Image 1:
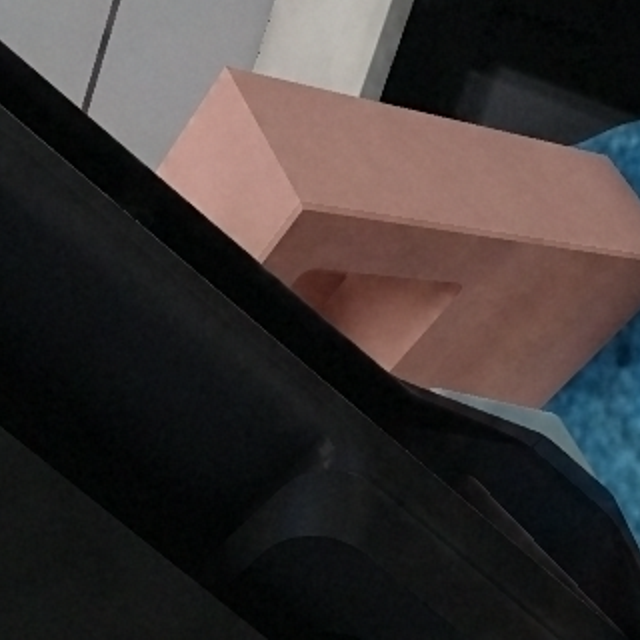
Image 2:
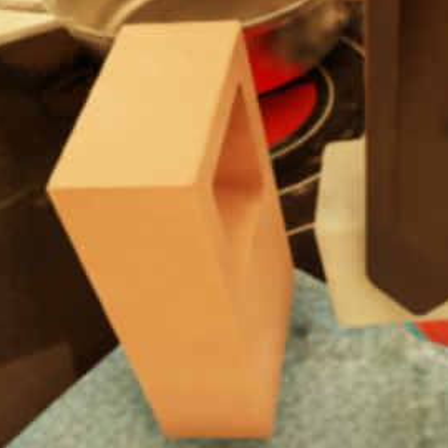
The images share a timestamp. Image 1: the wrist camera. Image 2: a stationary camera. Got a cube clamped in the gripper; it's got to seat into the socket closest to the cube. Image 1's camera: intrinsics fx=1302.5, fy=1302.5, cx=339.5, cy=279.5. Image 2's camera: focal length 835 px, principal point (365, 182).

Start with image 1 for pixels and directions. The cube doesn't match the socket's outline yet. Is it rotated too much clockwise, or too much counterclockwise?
It's rotated too much clockwise.
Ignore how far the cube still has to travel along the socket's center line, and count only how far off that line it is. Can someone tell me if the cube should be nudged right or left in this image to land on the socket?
It should be nudged left.
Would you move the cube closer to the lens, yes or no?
Yes
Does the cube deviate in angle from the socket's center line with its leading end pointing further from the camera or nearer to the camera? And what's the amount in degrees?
5° further
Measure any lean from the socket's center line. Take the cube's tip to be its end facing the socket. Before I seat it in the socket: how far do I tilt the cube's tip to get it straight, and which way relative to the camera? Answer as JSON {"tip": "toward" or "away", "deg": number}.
{"tip": "toward", "deg": 5}
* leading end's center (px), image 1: (430, 461)
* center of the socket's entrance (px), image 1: (327, 351)
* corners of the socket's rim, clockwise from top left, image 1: (306, 266), (467, 284), (345, 421), (185, 420)
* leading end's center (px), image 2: (330, 233)
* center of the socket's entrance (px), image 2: (240, 185)
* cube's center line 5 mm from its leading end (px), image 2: (358, 231)
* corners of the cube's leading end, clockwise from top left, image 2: (322, 139), (344, 236), (337, 331), (311, 230)
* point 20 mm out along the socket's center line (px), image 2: (358, 183)
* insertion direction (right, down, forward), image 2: [-1.00, 0.02, 0.10]
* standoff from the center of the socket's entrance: 14.3 mm
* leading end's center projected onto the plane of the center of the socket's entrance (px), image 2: (249, 235)
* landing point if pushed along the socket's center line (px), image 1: (378, 366)
